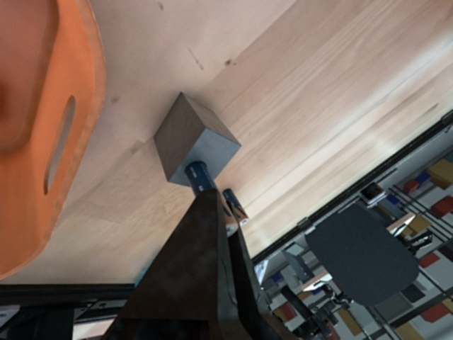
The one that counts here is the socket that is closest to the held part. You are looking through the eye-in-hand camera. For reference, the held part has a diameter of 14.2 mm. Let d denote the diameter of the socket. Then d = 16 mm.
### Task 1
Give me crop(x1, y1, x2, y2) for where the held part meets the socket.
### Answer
crop(140, 120, 240, 220)
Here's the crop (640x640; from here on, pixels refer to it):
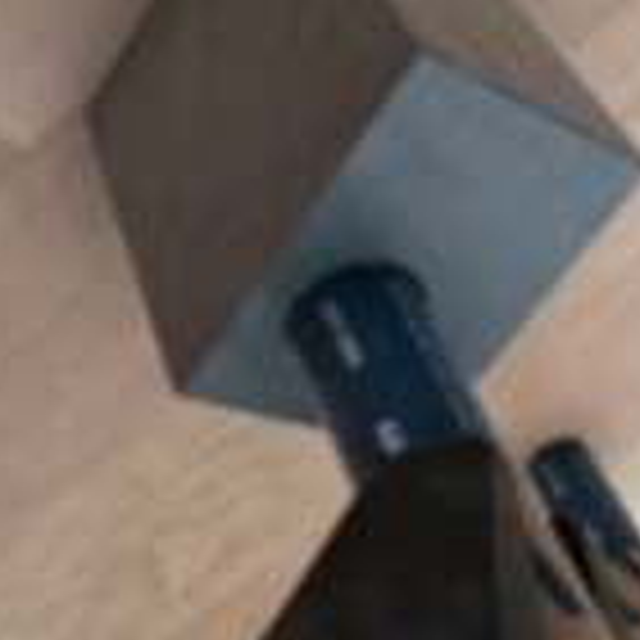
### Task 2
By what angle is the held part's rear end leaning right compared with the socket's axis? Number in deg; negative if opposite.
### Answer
0
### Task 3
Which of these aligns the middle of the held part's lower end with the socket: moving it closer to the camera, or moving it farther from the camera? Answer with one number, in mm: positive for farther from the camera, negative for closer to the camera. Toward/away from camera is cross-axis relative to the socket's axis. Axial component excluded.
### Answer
1.8
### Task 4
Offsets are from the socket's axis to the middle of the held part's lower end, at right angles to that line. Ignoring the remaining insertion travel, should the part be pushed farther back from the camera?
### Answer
Yes.
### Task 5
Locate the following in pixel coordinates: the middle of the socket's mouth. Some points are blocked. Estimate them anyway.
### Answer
(356, 321)
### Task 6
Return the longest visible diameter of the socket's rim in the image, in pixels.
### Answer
155 px
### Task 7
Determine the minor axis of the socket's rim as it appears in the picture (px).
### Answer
107 px
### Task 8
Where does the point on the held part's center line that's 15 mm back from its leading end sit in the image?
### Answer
(401, 414)
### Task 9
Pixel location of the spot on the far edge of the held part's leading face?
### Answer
(373, 355)
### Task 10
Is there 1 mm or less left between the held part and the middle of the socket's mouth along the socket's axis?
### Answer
Yes
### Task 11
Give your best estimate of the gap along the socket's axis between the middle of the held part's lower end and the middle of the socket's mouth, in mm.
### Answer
0.6 mm
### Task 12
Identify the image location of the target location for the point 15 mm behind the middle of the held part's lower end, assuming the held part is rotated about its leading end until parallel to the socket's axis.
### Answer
(402, 413)
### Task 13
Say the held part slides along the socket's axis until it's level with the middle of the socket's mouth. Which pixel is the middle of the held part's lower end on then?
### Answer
(351, 310)
